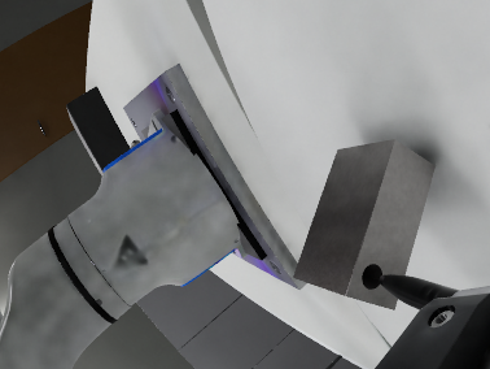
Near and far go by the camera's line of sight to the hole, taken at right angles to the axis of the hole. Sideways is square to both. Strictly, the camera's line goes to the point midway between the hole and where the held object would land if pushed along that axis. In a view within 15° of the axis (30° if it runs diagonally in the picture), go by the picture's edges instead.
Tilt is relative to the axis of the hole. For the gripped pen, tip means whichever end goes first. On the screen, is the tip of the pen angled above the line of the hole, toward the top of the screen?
Yes
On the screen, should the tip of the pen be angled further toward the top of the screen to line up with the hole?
No
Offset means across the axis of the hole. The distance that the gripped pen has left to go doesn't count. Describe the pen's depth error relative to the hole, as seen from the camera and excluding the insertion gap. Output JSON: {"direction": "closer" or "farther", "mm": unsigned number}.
{"direction": "closer", "mm": 1.9}
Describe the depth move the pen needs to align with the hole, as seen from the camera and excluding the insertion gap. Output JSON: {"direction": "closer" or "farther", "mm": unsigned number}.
{"direction": "farther", "mm": 1.9}
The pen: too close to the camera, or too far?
Too close
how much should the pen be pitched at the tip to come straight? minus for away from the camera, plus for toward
+17°
